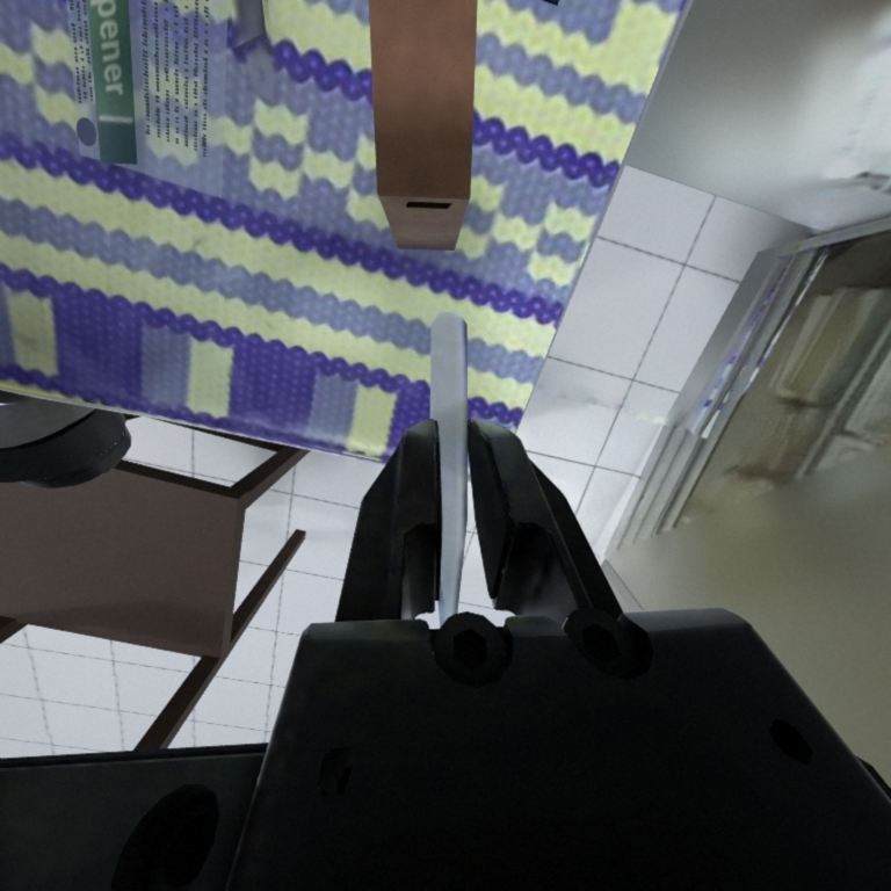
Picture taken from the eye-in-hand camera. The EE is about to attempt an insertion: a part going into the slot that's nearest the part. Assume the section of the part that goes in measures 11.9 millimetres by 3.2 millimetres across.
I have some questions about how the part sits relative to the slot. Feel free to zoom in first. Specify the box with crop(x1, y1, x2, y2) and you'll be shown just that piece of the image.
crop(220, 60, 650, 490)
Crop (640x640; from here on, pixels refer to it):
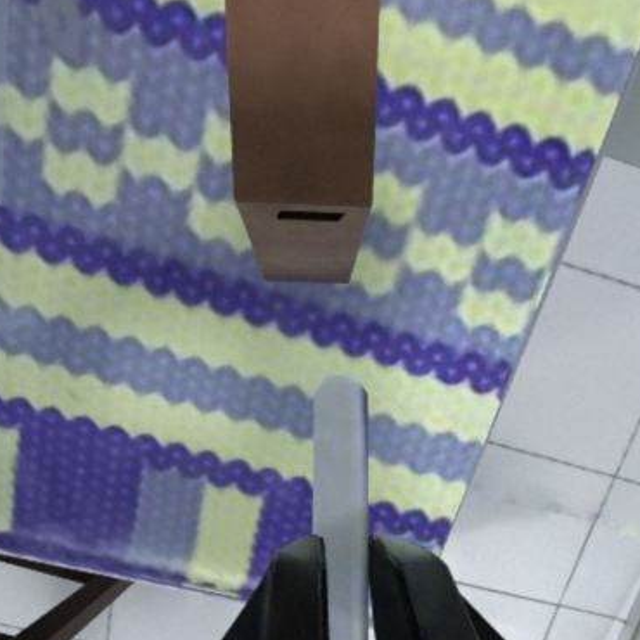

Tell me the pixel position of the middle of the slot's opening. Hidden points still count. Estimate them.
(310, 216)

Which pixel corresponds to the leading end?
(340, 375)

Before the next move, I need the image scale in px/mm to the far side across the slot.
2.0

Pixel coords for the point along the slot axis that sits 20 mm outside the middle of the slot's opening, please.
(310, 330)

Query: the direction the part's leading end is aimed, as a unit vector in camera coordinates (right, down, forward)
[0.00, -0.99, -0.17]

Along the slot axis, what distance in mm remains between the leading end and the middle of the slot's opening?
29 mm

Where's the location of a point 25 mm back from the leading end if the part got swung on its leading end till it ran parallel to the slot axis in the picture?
(338, 498)

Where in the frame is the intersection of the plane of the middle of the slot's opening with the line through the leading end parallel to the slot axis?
(344, 202)

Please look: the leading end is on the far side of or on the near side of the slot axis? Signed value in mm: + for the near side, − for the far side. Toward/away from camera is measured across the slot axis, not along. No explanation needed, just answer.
7

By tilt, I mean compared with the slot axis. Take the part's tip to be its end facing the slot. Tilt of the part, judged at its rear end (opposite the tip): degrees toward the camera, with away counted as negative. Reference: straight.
10°
